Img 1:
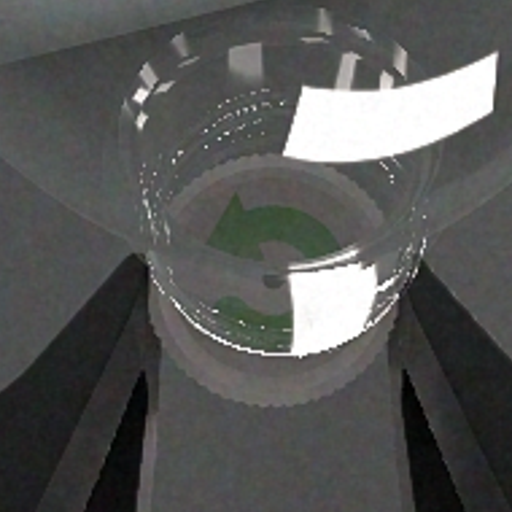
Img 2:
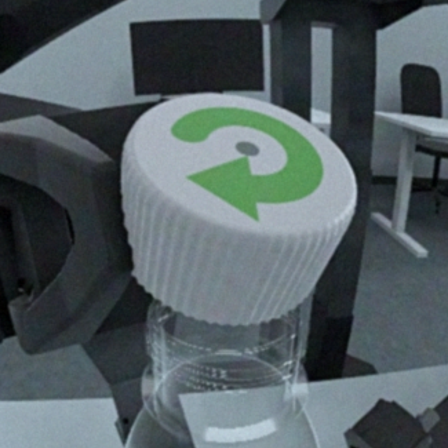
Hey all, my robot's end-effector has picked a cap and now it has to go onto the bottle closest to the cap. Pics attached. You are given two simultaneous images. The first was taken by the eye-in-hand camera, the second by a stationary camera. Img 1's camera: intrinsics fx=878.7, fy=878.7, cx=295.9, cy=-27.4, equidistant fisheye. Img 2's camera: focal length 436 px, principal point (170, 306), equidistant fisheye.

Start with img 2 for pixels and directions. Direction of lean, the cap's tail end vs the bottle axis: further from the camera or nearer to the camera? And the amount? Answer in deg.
25° nearer
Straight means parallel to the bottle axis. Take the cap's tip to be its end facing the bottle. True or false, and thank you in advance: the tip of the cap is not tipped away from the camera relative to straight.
False
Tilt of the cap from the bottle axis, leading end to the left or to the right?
left
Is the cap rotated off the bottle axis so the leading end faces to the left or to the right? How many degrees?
11° left
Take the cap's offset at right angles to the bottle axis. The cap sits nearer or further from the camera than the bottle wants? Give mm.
Nearer, 2 mm.
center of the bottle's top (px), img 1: (284, 237)
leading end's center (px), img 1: (272, 280)
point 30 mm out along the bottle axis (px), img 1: (288, 340)
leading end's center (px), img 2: (222, 237)
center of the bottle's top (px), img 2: (226, 307)
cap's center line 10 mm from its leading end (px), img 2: (236, 189)
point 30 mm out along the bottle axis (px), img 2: (225, 131)
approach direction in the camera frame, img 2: [0.06, 0.85, 0.52]
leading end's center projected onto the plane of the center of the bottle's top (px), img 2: (222, 314)
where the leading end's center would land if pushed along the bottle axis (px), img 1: (269, 225)
